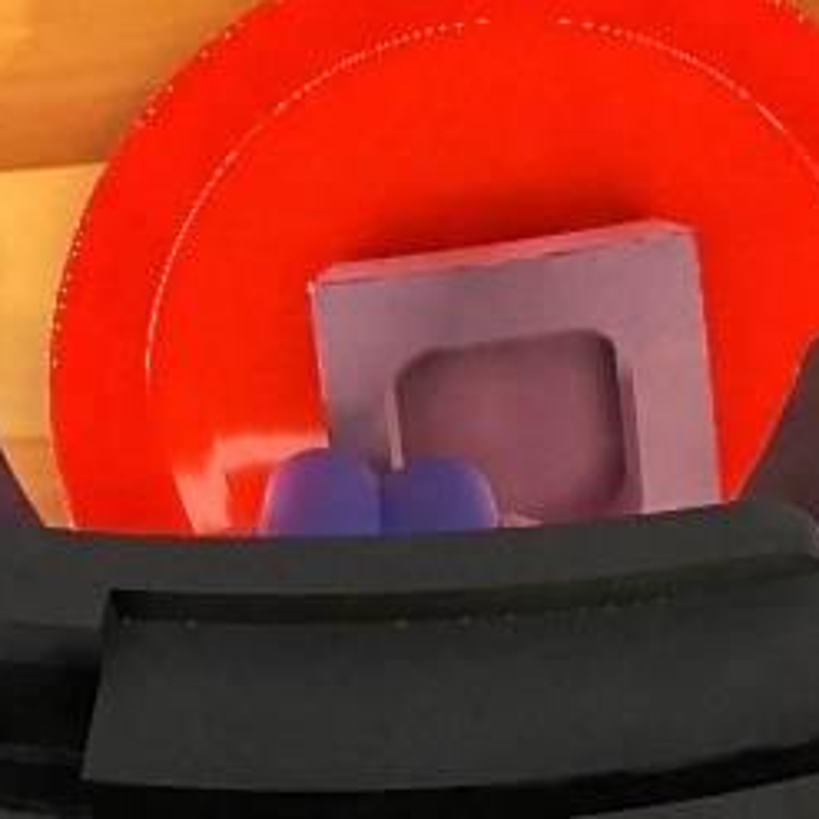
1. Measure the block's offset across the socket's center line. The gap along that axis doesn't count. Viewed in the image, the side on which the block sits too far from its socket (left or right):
Left
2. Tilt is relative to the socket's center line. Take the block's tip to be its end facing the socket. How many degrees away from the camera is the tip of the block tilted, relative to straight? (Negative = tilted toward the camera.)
-5.7°
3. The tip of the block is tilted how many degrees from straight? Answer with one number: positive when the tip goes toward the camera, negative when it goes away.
+5.7°
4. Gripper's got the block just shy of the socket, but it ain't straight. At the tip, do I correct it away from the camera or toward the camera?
Away
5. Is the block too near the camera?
No
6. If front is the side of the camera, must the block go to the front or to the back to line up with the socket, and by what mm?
To the front, 14 mm.
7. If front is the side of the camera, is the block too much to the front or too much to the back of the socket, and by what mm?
Too much to the back, 14 mm.
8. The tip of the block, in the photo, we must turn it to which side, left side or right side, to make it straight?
right
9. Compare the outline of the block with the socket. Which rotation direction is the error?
Clockwise
